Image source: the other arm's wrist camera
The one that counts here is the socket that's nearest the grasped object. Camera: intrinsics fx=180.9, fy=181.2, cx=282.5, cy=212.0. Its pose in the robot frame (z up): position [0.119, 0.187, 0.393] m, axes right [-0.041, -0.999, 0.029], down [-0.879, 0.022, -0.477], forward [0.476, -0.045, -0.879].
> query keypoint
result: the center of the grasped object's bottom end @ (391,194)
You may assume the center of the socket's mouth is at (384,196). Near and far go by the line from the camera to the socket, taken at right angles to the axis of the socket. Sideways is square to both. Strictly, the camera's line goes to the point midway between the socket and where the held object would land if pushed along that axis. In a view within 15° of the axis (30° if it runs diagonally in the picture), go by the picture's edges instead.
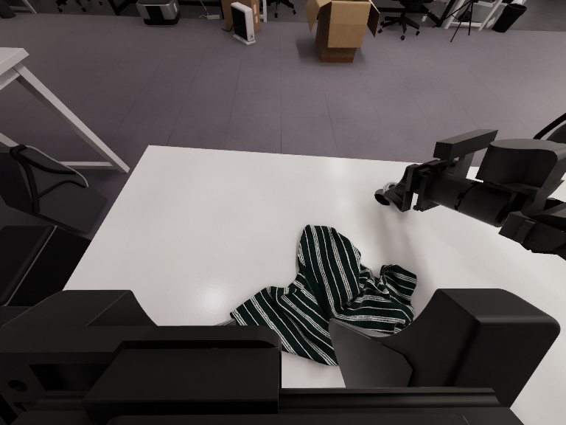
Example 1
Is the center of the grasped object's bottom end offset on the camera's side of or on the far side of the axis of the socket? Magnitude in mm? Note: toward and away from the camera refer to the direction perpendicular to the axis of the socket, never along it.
Can't tell exactly from this view: probably between 5 mm to the far side and 20 mm to the far side. A closer look or another angle would help.

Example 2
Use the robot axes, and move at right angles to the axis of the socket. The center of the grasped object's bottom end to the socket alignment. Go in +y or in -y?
+y

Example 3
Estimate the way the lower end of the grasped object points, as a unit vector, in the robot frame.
[0.14, 0.01, -0.99]

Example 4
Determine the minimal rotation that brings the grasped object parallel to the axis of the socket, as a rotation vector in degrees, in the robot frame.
[-1, 8, 0]

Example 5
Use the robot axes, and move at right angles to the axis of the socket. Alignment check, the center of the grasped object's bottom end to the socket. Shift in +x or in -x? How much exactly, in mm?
Hard to tell from this view: somewhere between 9 mm -x and 4 mm +x. A closer look or another angle would help.

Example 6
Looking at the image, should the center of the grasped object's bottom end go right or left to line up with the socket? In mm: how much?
Hard to tell from this view: probably between 11 mm left and 0 mm. I'd look again from closer, or from another side.

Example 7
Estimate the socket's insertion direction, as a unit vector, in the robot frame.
[0.00, 0.00, -1.00]

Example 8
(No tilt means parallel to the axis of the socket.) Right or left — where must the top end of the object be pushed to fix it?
It must be pushed to the left.

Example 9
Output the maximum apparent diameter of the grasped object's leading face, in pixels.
19

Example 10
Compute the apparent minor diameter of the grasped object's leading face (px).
15

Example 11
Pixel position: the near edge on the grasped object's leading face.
(386,199)

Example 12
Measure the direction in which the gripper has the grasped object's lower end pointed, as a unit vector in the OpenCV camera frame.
[-0.05, 0.35, 0.94]

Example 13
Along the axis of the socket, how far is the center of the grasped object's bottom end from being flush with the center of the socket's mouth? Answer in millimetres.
Can't tell exactly from this far: probably 0 to 15 mm. A closer look would help.

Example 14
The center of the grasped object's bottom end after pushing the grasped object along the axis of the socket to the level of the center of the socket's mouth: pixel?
(390,195)
